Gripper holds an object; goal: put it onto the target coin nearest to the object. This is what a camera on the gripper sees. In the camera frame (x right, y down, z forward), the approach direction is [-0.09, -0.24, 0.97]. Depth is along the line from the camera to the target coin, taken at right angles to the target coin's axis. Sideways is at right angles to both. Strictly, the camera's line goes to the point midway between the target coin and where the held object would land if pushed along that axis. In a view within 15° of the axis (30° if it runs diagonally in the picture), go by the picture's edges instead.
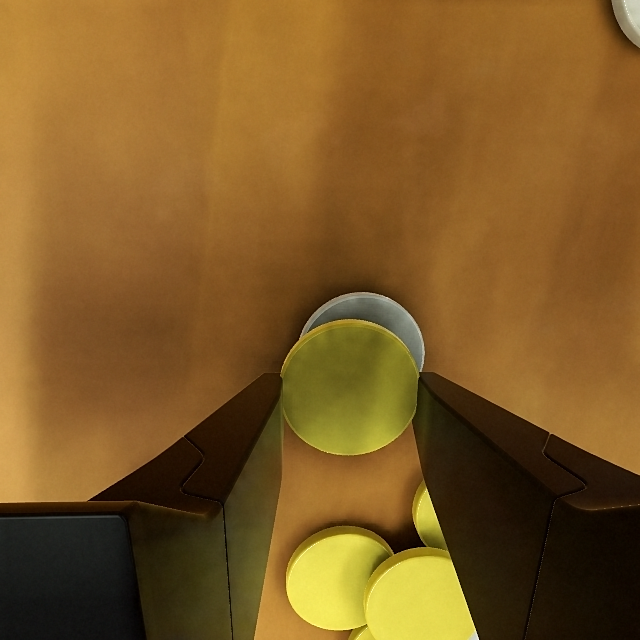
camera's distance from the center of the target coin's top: 11.5 cm
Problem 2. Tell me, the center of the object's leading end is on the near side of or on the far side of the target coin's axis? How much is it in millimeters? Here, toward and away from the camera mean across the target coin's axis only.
1.0 mm to the far side
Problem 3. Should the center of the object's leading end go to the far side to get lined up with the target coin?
no
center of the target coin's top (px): (362, 358)
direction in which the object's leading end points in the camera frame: [-0.02, -0.26, 0.96]
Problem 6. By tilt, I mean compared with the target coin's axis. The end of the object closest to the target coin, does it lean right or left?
It leans right.
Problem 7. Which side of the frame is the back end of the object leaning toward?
Left
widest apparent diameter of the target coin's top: 129 px
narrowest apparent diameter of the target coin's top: 120 px
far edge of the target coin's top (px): (385, 412)
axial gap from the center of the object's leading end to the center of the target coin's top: 8.6 mm
